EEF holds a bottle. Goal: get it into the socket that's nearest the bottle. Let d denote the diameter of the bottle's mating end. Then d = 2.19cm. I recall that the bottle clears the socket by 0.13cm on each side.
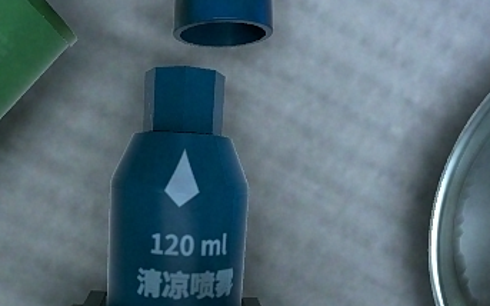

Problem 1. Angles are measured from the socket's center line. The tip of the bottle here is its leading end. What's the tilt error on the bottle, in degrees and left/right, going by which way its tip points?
3° right
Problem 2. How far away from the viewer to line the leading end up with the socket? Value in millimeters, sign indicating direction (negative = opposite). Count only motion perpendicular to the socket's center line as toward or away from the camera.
1
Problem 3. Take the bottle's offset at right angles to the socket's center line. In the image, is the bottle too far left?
Yes
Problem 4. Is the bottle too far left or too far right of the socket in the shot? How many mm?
Left, 11 mm
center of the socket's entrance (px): (222, 35)
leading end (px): (185, 74)
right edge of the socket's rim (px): (265, 34)
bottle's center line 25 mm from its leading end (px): (181, 160)
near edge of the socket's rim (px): (224, 21)
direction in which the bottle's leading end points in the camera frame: [0.05, -0.99, -0.14]
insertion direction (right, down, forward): [0.00, -0.99, -0.14]
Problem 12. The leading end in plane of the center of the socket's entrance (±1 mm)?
no
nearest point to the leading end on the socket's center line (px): (222, 74)
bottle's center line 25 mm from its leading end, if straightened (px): (185, 160)
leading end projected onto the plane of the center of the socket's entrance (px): (185, 35)
